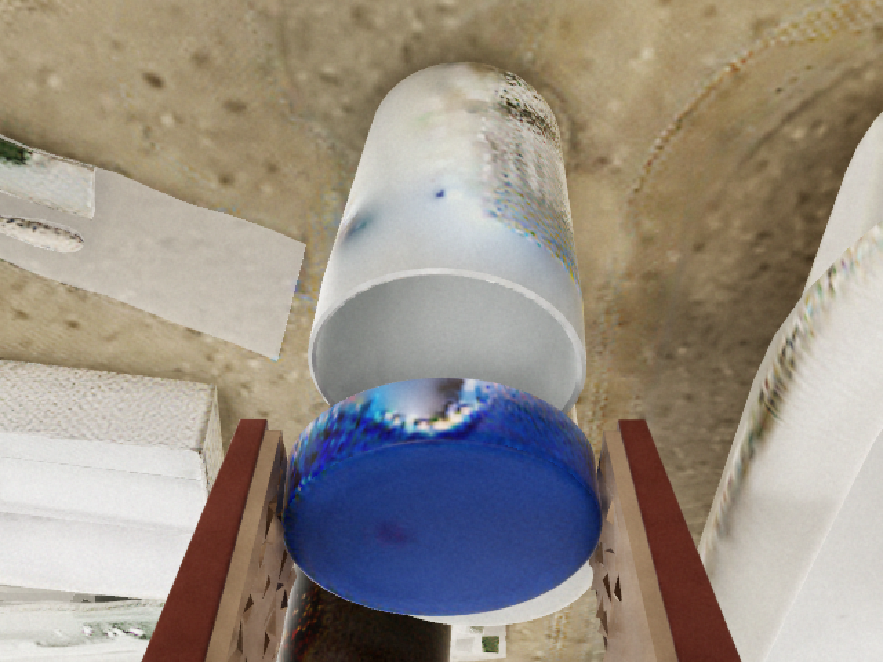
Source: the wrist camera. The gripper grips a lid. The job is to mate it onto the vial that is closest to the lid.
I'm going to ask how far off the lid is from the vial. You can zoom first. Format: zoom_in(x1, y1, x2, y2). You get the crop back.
zoom_in(160, 112, 710, 662)
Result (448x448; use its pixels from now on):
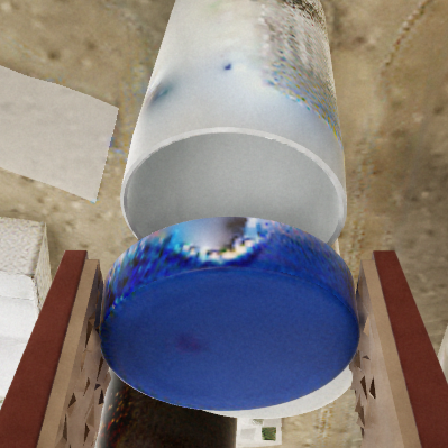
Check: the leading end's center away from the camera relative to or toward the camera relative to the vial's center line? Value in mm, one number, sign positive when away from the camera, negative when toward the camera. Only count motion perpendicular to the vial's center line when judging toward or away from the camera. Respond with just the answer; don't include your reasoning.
+9.7
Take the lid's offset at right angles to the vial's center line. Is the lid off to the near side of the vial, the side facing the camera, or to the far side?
far
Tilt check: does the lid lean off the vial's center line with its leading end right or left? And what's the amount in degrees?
Left, 5 degrees
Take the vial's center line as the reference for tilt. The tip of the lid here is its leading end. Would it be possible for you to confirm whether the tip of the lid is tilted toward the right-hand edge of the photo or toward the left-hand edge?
It is tilted toward the left-hand edge.
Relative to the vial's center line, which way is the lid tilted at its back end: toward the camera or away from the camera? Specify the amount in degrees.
Toward, 1 degree
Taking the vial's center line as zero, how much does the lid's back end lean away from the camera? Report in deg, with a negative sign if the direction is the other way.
-1
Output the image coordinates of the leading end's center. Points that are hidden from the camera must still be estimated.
(228, 298)
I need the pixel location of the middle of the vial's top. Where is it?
(232, 212)
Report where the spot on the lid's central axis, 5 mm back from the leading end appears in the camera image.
(229, 324)
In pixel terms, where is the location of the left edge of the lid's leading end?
(103, 296)
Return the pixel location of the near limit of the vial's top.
(239, 128)
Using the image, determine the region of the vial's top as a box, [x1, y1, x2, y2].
[121, 128, 348, 281]
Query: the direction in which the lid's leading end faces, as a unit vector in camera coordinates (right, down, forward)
[-0.02, -0.71, 0.70]
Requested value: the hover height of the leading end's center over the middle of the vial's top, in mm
9.8 mm
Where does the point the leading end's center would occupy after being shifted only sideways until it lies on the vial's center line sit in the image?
(228, 260)
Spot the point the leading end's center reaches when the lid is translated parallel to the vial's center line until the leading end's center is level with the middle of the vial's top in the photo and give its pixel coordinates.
(232, 250)
